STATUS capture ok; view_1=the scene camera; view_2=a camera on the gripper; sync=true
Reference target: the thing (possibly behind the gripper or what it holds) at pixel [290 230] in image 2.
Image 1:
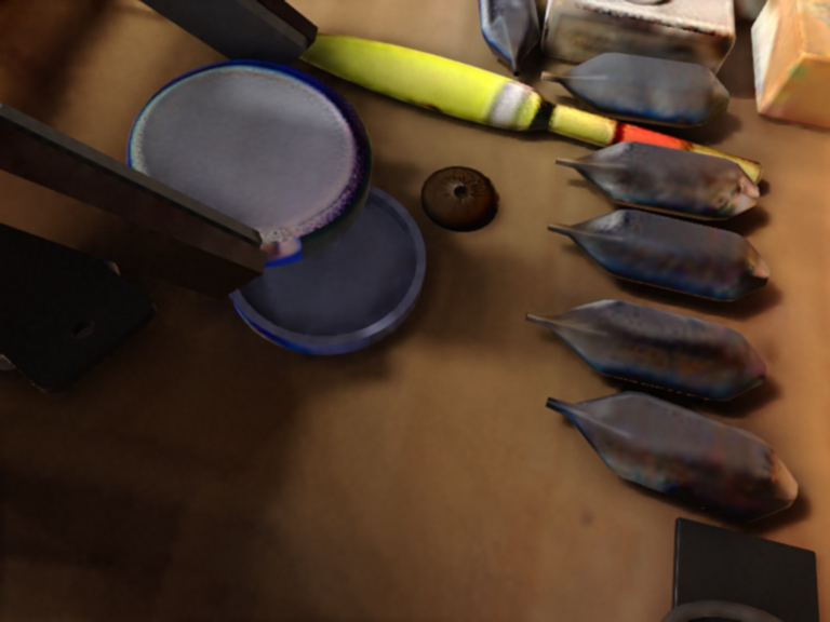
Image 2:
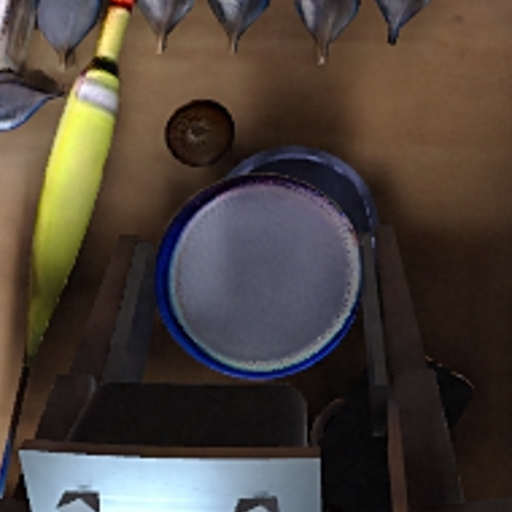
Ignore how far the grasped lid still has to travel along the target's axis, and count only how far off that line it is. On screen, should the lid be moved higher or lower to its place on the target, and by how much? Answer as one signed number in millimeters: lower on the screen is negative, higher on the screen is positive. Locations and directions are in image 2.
+14.4 mm
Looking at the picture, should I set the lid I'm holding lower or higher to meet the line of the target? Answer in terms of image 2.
higher
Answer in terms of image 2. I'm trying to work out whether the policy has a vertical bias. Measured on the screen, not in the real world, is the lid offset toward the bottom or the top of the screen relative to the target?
Bottom
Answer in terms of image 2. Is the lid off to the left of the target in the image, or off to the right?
It's off to the left.
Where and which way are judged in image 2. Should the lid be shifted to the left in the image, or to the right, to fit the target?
It should be shifted to the right.
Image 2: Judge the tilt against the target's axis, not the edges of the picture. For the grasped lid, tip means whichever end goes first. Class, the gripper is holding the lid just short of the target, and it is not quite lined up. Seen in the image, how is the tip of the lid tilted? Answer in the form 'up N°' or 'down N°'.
down 5°
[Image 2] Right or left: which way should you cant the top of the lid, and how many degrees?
Left, 2 degrees
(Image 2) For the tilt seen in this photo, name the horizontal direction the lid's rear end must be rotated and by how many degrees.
Left, 2°
